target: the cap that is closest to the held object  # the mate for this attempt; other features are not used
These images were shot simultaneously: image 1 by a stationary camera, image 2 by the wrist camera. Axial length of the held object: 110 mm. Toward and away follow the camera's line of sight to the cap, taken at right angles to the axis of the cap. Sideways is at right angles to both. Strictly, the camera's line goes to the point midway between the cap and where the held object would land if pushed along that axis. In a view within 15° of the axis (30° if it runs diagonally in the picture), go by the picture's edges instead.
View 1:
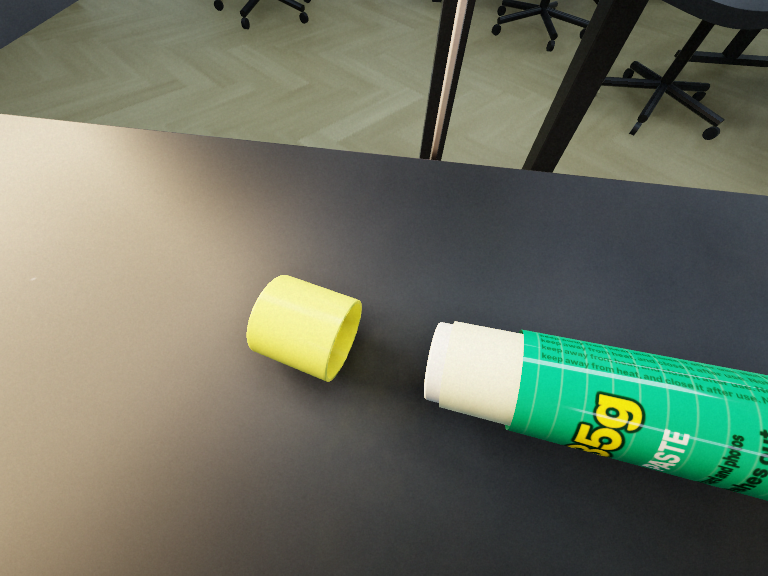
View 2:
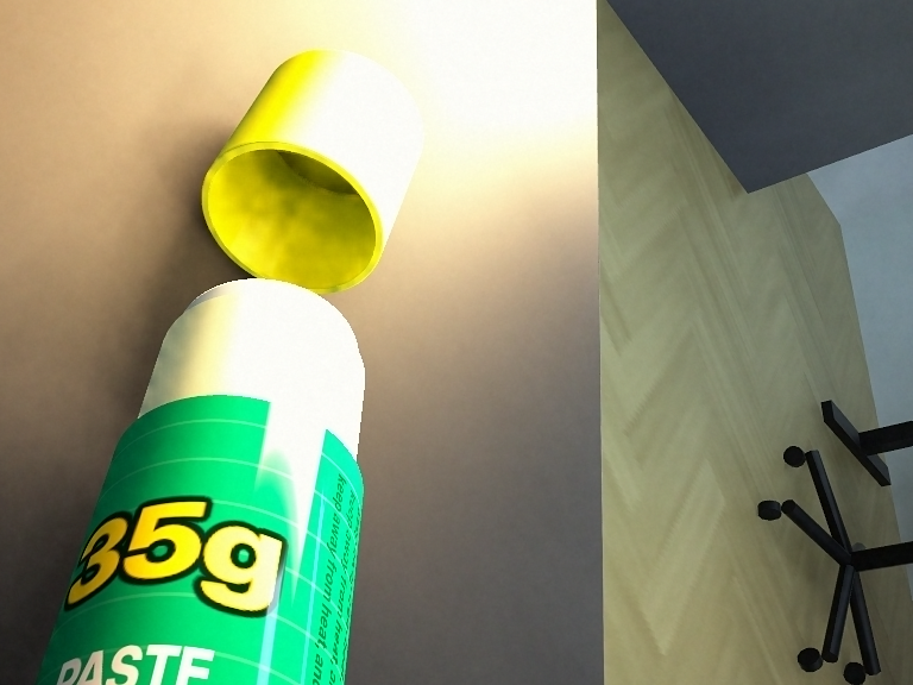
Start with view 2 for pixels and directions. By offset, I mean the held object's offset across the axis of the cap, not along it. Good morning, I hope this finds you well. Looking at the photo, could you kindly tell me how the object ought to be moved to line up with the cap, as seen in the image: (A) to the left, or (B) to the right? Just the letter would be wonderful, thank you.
A

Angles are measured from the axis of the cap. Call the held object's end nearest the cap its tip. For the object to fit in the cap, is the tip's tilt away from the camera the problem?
Yes

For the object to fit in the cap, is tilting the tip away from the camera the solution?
No

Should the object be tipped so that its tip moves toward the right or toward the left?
Its tip should move toward the right.

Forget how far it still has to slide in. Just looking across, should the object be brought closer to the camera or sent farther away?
farther away
